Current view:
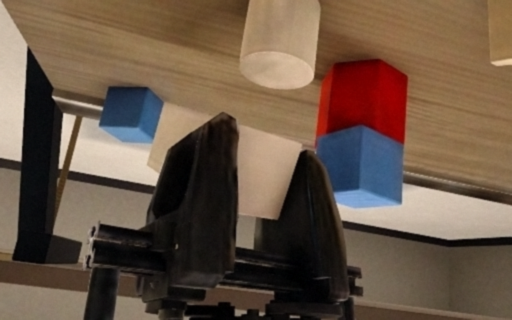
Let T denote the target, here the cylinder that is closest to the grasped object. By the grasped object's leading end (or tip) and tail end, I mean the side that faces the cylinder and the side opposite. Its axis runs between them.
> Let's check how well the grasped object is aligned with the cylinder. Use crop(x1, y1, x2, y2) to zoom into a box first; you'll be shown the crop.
crop(120, 0, 390, 270)
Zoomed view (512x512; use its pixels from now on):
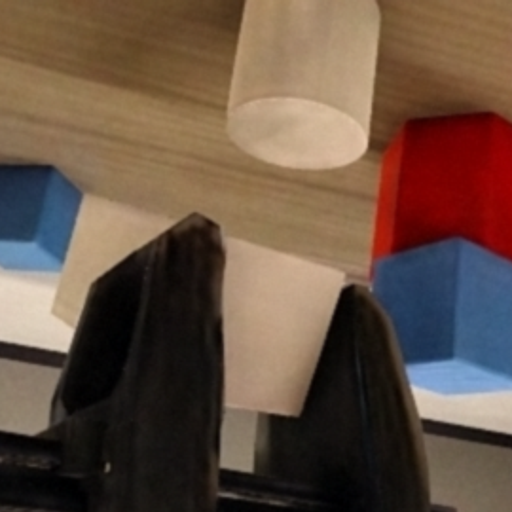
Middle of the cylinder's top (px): (296,138)
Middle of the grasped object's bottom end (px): (202,228)
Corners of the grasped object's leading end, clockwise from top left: (83,191), (224,232), (348,272), (188,225)
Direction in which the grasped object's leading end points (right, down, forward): [0.30, -0.95, -0.06]
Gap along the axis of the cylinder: 1.92 cm
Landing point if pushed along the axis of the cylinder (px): (215,145)

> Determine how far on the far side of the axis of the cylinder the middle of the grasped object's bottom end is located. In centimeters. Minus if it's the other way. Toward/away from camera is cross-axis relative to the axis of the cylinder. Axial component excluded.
0.83

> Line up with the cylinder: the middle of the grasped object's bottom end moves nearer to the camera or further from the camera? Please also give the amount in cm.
0.83 cm nearer

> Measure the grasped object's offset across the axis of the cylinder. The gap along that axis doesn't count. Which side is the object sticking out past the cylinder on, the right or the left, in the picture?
left

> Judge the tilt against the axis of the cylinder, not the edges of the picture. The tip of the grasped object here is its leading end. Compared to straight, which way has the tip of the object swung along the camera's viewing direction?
Toward the camera

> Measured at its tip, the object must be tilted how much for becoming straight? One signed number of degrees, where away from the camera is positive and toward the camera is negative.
+19°
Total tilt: 21°
